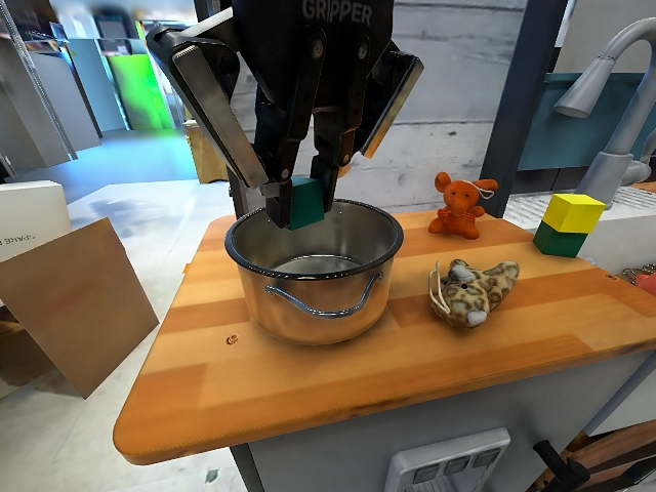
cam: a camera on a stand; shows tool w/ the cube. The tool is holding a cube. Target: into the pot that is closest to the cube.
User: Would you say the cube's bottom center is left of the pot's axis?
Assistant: Yes
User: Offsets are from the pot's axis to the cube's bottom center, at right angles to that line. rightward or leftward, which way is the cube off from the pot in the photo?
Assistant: leftward
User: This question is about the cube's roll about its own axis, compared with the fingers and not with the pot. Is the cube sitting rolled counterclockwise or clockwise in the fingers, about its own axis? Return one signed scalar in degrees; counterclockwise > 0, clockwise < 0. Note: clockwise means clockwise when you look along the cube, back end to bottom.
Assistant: 0
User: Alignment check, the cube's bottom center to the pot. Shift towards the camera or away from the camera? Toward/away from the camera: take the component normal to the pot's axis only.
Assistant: Towards
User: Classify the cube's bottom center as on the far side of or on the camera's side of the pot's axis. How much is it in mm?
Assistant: Far side, 2.8 mm
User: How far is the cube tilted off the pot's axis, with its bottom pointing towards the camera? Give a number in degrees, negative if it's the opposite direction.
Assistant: 5
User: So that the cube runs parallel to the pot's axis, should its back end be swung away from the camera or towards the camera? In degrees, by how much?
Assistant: Towards, 5°
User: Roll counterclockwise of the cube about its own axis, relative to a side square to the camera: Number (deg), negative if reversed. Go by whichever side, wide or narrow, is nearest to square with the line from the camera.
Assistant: 30
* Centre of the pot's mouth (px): (314,226)
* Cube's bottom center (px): (297,220)
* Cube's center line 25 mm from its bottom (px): (292,187)
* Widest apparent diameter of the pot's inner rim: 165 px
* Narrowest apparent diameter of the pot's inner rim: 74 px
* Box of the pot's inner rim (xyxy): [231, 199, 396, 273]
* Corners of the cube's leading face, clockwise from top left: (271,221), (302,211), (324,219), (291,231)
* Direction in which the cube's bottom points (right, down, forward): [0.09, 0.90, 0.43]
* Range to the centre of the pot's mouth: 19.5 cm
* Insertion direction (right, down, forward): [0.02, 0.87, 0.50]
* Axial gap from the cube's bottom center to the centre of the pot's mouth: 4.1 mm
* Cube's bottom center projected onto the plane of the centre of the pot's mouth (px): (298,225)
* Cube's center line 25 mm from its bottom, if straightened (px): (294,187)
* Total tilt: 6°
